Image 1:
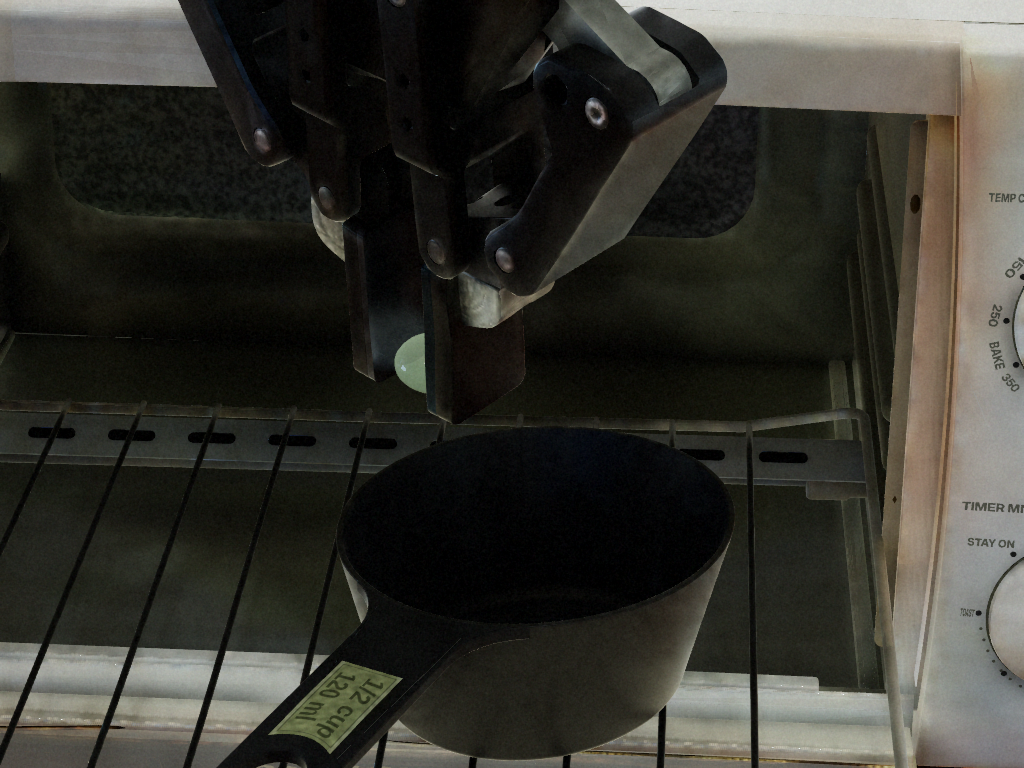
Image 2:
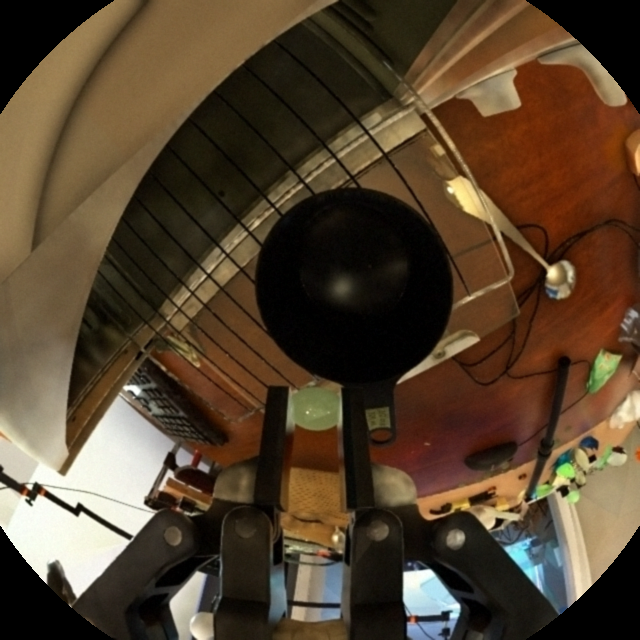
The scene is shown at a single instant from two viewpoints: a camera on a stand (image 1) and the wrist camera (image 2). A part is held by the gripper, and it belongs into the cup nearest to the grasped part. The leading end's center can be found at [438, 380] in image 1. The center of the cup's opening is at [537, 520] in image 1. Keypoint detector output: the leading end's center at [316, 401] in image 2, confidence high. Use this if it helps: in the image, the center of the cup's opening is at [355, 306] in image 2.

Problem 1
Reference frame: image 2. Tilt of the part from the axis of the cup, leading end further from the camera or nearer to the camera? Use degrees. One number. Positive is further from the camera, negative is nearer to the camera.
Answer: 1
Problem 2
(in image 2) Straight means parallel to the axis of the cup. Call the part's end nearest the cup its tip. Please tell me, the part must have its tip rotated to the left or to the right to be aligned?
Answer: To the right.
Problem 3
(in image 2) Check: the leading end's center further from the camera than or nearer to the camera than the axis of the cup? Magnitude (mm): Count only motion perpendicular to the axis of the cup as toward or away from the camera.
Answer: further, 17.5 mm
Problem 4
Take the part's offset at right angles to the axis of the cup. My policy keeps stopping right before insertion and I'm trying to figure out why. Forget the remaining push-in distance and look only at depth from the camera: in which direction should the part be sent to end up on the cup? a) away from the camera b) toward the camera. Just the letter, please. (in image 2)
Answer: b
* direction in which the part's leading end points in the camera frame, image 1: [-0.08, 0.88, 0.47]
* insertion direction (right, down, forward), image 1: [-0.01, 0.90, 0.43]
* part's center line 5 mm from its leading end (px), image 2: [316, 412]
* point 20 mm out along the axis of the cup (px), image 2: [356, 336]
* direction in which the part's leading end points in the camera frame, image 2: [0.01, -0.54, 0.84]
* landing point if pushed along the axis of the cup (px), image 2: [324, 338]
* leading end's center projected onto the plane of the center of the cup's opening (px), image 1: [439, 529]
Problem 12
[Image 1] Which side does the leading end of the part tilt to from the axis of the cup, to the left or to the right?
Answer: left
